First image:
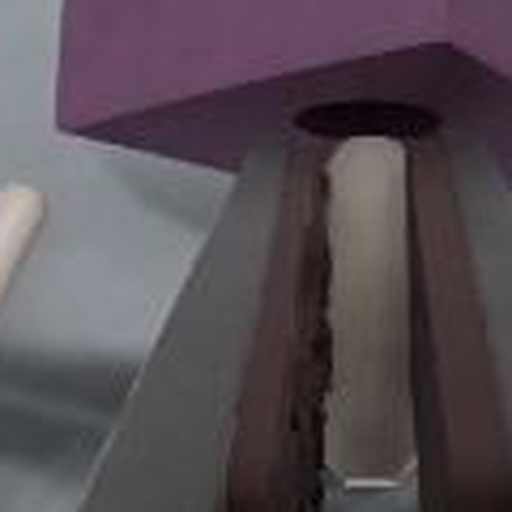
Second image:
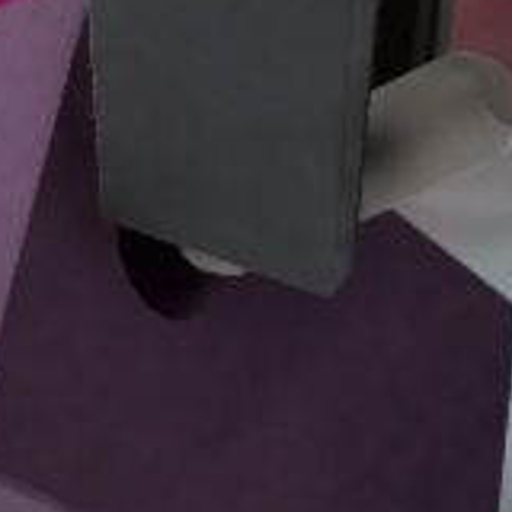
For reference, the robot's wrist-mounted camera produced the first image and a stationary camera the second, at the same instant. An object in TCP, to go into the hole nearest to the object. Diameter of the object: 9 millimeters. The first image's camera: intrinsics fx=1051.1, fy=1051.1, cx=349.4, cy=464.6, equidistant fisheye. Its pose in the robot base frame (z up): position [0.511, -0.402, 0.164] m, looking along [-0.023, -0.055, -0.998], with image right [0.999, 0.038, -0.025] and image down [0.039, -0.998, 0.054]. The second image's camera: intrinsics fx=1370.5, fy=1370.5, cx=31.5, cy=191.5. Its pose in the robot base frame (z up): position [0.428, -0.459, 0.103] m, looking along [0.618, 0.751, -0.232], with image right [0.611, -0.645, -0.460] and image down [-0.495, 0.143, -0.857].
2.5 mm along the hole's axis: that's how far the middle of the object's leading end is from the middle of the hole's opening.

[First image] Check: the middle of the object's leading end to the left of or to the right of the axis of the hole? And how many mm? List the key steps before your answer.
Leading end at x=370, y=146, hole at x=367, y=121
Gap along the axis ≈ 2.5 mm
Pushed straight in, it lands at x=370, y=122
Its miss has a component of 2.7 px to the right
Scale that way ≈ 10.32 px/mm
Offset = 2.7 / 10.32 = 0.3 mm
So: Right, 0.3 mm
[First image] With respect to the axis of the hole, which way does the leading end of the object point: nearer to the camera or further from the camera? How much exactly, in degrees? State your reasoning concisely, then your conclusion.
If it were straight, the object would be seen about 76° from end-on
It's seen about 64° from end-on
Its rear end leans 76 - 64 = 12° nearer to the camera, so its leading end points further from the camera
So: Further, 12 deg
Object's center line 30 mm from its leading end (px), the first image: x=370, y=452
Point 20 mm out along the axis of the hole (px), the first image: x=366, y=325
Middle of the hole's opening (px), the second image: x=174, y=238
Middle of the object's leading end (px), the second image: x=198, y=235
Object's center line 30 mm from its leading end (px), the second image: x=470, y=107
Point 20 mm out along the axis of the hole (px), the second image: x=362, y=204
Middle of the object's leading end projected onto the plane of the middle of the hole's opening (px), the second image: x=177, y=239
